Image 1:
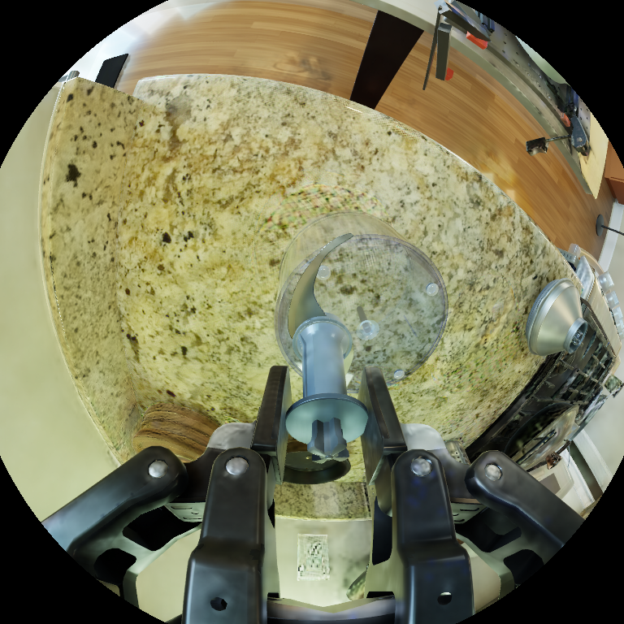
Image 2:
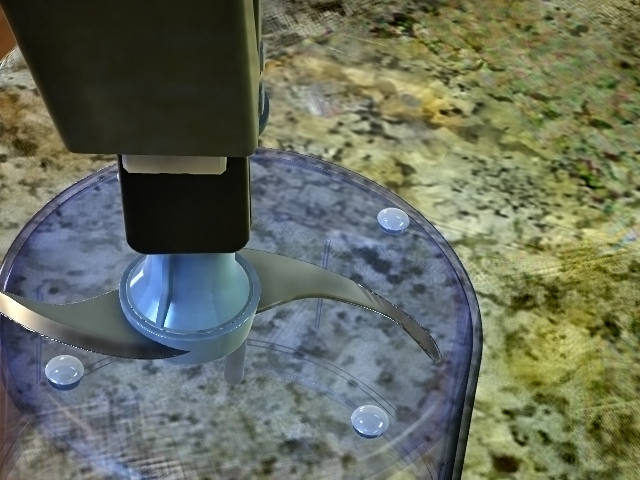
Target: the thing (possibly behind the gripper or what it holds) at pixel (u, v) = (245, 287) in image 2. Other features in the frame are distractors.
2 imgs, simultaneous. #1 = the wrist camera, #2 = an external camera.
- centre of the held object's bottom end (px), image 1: (321, 334)
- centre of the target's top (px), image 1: (368, 333)
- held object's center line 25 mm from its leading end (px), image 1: (323, 365)
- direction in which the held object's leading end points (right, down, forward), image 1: [0.01, -0.44, 0.90]
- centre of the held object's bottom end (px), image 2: (189, 319)
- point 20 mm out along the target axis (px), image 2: (252, 224)
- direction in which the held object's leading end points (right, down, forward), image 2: [-0.08, 0.72, 0.68]
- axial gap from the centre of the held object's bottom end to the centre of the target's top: 0.0192 m
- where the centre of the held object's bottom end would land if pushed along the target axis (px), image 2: (185, 380)
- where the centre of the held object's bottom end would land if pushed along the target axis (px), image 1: (320, 316)

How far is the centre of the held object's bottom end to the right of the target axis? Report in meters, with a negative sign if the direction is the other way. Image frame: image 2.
-0.0118

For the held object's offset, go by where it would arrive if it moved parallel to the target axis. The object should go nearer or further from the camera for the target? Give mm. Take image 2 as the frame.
Further, 30.5 mm.

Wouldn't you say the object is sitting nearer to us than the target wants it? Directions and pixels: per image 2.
Yes

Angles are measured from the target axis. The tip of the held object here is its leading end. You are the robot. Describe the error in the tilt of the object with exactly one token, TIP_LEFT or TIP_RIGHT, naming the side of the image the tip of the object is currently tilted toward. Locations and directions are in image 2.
TIP_RIGHT

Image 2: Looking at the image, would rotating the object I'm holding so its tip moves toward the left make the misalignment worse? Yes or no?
No

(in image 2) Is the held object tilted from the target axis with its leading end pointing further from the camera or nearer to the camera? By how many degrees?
further, 1.2 degrees

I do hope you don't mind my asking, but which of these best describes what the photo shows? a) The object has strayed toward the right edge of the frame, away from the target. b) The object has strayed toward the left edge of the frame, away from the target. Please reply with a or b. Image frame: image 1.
b

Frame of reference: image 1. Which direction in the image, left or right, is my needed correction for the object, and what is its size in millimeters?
Right, 25.4 mm
